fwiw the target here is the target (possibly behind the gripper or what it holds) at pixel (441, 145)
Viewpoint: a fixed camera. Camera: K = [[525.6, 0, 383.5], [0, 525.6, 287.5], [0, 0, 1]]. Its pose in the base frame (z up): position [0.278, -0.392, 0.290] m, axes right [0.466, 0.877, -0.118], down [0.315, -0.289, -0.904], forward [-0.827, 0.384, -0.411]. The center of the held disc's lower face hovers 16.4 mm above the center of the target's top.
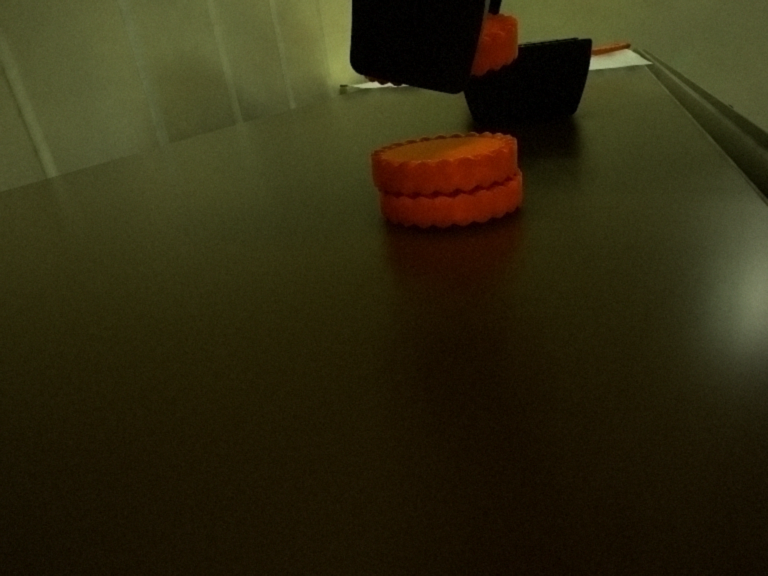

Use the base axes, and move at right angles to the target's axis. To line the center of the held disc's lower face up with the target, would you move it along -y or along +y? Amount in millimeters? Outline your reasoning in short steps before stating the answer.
Move right ≈ -0.6 mm, along [0.55, 0.84, 0.00]
Move to the far side ≈ -1.8 mm, along [-0.84, 0.55, 0.00]
y: -0.6 × 0.84 + -1.8 × 0.55 = -1.5 mm
Final answer: 1.5 mm -y
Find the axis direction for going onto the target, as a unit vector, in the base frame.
[0.00, 0.00, -1.00]
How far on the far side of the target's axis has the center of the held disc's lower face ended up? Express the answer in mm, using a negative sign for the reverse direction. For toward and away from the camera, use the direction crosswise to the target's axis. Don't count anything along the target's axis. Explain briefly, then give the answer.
Leading end at (439, 64), target at (441, 145)
Gap along the axis ≈ 16.4 mm
Pushed straight on, it lands at (444, 143)
Its miss has a component of 1.4 px to the far side
Scale that way ≈ 0.8 px/mm
Offset = 1.4 / 0.8 = 1.7 mm
Final answer: 1.7
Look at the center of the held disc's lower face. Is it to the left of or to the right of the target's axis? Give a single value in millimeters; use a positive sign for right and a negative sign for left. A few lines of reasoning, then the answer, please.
Leading end at (439, 64), target at (441, 145)
Gap along the axis ≈ 16.4 mm
Pushed straight on, it lands at (444, 143)
Its miss has a component of 3.0 px right
Scale that way ≈ 4.57 px/mm
Offset = 3.0 / 4.57 = 0.7 mm
Final answer: 0.7
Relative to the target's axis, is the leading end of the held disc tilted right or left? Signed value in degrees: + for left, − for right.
-1
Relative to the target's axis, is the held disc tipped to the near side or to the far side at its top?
Near side
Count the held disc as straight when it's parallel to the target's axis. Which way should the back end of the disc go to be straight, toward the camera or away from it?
Away from the camera, by 10°.
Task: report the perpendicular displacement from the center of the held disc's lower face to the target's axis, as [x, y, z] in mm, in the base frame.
[1.1, -1.5, 0.0]
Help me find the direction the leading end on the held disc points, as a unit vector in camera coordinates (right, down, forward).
[0.14, 0.81, 0.56]
